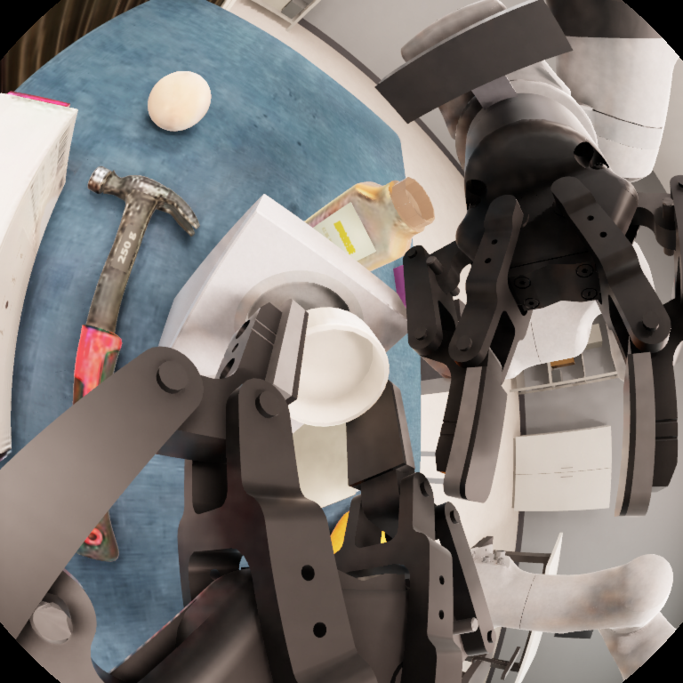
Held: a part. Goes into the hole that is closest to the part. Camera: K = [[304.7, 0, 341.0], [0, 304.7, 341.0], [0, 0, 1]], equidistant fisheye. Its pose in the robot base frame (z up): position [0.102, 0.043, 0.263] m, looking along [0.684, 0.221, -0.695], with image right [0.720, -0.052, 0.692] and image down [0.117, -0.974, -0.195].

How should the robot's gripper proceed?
Swing the part's back end 4° left and 11° away from the camera, pivoting on its leading end. Move the part 8.2 mm left. Then push it straight in.
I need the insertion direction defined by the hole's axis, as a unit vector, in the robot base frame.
[0.35, 0.78, -0.51]
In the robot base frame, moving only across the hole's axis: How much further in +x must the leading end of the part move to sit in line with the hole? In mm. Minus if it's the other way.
-6.9
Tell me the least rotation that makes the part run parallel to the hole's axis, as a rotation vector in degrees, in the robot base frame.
[10, -2, 5]
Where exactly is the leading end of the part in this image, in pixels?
[323, 357]
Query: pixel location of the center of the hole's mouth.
[299, 330]
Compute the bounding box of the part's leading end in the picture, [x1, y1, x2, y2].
[268, 305, 375, 400]
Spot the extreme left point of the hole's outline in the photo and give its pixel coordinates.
[245, 335]
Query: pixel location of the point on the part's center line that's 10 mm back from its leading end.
[327, 371]
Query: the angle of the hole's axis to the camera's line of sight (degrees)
36°
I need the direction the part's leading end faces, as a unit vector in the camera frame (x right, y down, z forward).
[-0.20, -0.45, 0.87]
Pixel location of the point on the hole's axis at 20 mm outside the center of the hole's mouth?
[301, 363]
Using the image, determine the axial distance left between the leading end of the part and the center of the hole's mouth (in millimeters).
16.7 mm
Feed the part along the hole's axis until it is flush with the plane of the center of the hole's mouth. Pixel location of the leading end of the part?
[319, 330]
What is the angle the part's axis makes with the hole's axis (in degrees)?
12°
